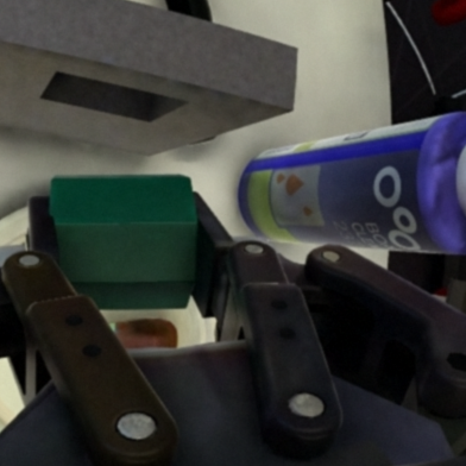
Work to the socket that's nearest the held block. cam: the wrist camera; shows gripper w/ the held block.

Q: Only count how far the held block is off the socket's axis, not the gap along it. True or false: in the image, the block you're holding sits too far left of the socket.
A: False
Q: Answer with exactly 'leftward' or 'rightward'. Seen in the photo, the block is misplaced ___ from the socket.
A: rightward
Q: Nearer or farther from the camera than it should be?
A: nearer
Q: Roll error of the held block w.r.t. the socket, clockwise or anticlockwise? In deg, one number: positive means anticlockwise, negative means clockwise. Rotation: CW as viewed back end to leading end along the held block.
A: 11
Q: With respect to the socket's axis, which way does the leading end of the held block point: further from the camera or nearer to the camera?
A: Nearer
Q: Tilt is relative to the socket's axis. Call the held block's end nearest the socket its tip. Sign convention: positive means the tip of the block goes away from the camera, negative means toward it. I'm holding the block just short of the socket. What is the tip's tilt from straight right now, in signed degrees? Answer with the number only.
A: -9
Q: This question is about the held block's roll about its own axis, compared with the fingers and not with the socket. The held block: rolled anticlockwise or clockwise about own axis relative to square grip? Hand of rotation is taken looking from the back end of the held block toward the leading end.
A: Anticlockwise
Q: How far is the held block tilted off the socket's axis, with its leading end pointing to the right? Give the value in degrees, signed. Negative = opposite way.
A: -10
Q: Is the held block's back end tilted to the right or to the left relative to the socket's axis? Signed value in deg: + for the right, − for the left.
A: 10
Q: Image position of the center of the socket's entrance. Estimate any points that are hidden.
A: (109, 99)
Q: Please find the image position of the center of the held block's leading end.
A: (119, 176)
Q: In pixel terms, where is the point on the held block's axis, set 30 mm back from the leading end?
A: (118, 276)
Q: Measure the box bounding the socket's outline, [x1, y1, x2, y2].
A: [39, 71, 190, 122]
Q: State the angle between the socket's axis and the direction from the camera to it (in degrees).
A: 76°
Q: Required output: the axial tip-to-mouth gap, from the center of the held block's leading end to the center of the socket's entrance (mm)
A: 25 mm
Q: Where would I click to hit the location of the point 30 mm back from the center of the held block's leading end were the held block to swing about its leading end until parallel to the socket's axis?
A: (100, 277)
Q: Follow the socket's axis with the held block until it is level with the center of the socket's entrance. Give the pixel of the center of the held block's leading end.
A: (132, 95)
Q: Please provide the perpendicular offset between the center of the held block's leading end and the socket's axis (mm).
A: 12 mm
